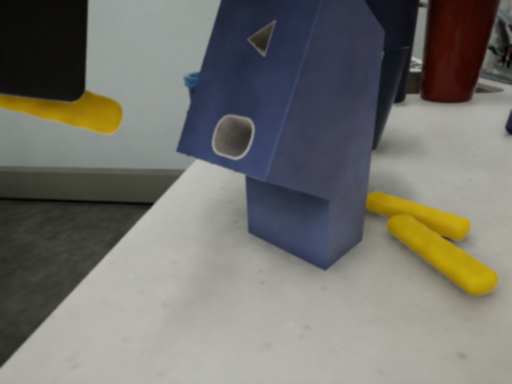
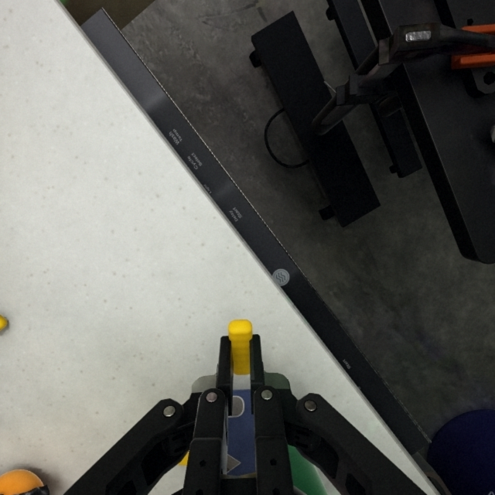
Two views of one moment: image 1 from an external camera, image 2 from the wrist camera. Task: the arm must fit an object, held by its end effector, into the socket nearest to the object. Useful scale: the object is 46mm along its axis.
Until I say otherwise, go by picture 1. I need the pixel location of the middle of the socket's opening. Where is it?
[232, 136]

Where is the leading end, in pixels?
[116, 119]

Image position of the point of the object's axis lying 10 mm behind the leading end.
[78, 107]

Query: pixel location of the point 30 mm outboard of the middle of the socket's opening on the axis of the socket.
[155, 105]

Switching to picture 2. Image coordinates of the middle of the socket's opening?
[230, 406]

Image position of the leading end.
[242, 370]

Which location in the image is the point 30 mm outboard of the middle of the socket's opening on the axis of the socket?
[228, 384]

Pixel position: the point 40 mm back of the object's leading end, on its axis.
[240, 330]

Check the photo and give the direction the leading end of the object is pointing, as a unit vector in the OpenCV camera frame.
[0.02, 0.81, 0.58]

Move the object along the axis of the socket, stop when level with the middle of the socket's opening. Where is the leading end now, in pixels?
[243, 396]

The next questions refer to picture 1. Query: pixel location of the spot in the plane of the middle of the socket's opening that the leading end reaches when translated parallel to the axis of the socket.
[209, 150]

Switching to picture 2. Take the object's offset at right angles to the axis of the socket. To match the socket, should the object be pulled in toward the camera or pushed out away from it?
Pulled in

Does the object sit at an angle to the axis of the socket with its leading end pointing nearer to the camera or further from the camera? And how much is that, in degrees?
Nearer, 2°

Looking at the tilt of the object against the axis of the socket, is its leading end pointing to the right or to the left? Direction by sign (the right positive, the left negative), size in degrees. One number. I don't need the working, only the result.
0
